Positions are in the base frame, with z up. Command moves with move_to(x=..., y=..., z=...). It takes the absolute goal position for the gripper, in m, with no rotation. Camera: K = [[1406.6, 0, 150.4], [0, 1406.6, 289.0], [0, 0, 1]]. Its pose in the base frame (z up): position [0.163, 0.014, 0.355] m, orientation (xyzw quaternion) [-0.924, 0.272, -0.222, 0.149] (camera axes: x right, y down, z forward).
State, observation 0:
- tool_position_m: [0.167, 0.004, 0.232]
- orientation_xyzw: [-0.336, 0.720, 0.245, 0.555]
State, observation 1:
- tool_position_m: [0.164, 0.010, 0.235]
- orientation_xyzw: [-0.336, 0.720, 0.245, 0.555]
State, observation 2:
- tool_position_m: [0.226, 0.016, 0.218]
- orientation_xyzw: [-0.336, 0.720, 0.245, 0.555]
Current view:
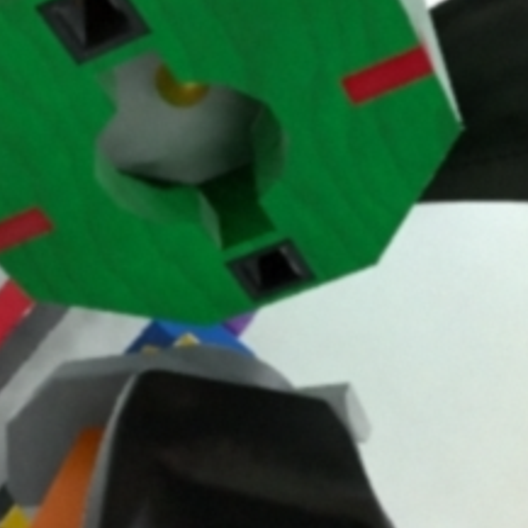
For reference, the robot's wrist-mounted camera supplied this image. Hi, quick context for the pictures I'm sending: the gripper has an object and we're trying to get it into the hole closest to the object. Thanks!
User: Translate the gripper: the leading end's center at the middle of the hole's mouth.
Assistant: move_to(x=0.249, y=0.047, z=0.209)
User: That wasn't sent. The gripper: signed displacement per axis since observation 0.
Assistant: [0.059, 0.012, -0.014]
